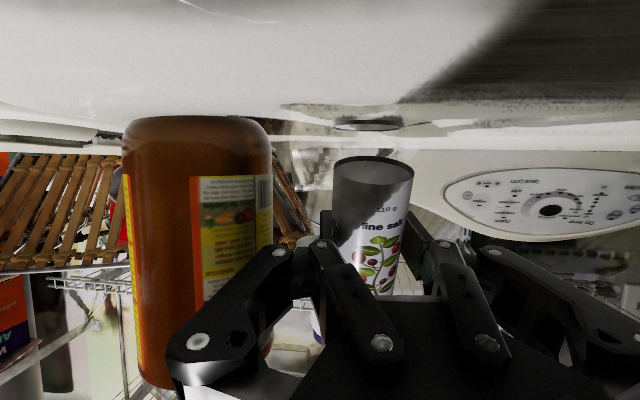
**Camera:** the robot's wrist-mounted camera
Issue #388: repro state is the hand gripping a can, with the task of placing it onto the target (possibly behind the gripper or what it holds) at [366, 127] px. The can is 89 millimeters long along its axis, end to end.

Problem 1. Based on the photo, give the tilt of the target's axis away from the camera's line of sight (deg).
84°

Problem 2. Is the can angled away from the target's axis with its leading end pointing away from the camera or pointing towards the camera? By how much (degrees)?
Towards, 19°

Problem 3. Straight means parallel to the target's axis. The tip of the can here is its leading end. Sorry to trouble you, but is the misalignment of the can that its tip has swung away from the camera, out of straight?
No

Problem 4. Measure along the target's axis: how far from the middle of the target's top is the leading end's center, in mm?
21.7 mm

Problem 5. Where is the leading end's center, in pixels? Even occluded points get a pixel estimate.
(373, 168)

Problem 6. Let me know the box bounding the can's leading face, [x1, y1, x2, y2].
[333, 155, 414, 184]

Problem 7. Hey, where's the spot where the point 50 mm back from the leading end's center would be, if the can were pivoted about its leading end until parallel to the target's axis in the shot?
(369, 263)

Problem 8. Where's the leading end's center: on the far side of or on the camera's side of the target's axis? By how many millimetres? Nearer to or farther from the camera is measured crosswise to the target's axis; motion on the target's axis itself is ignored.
Hard to tell from this view: somewhere between 31.0 mm to the camera's side and 10.0 mm to the camera's side. I'd look again from closer, or from another side.

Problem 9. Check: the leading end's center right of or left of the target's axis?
Right

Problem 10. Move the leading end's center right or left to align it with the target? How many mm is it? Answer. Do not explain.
Left, 4.7 mm

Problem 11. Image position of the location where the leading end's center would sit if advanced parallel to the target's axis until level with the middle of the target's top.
(375, 124)

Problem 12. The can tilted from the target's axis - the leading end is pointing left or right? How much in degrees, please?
Right, 3°

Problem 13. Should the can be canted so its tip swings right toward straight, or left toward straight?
Left

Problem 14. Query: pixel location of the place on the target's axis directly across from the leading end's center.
(364, 167)

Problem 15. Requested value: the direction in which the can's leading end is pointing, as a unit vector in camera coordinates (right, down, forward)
[0.02, -0.89, -0.45]

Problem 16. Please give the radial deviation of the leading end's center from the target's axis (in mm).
14.8 mm

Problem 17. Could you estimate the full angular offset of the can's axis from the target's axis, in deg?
19°
